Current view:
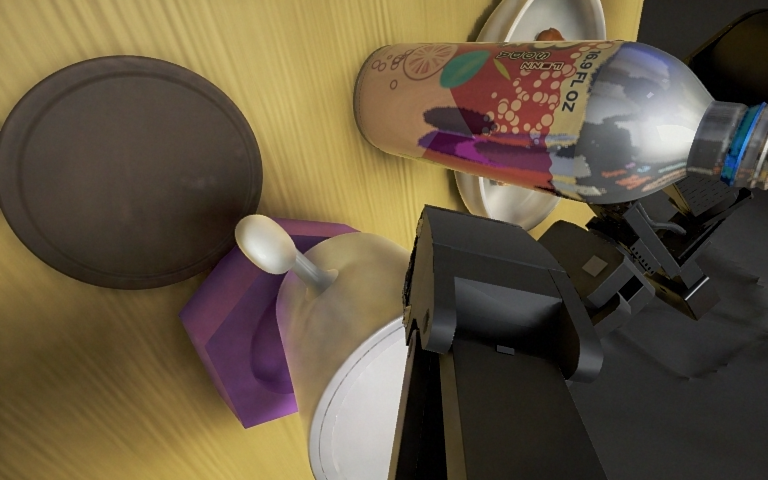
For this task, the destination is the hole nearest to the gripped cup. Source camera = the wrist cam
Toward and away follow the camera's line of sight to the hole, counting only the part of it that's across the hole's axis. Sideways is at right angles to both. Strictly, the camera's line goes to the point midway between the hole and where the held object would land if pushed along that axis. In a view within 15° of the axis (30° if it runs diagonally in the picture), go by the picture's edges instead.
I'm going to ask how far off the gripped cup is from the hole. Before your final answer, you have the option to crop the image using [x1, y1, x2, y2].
[140, 60, 530, 450]
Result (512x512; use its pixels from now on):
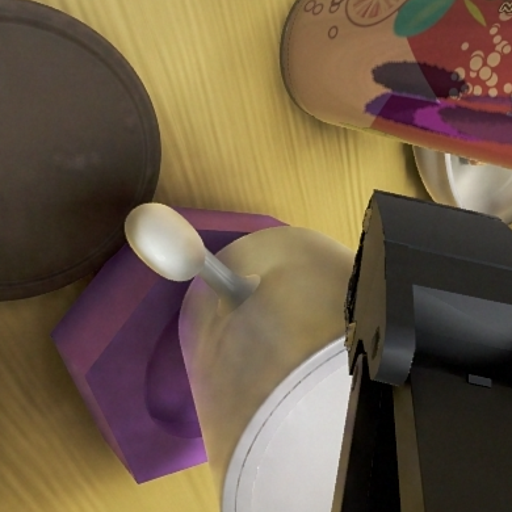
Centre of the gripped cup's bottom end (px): (275, 312)
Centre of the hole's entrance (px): (231, 353)
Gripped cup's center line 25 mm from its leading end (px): (296, 342)
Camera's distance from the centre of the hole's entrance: 23.6 cm
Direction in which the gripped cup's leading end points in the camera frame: [-0.39, -0.32, 0.87]
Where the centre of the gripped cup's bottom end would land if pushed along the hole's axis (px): (252, 298)

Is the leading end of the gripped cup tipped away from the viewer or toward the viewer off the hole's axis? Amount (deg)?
Away, 18 deg

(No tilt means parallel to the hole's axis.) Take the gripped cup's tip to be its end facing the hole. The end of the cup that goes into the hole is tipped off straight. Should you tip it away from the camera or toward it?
toward

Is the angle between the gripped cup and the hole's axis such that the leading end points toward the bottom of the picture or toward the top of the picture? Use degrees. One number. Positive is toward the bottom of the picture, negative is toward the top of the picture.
-13

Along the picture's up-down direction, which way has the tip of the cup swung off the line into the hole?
Upward
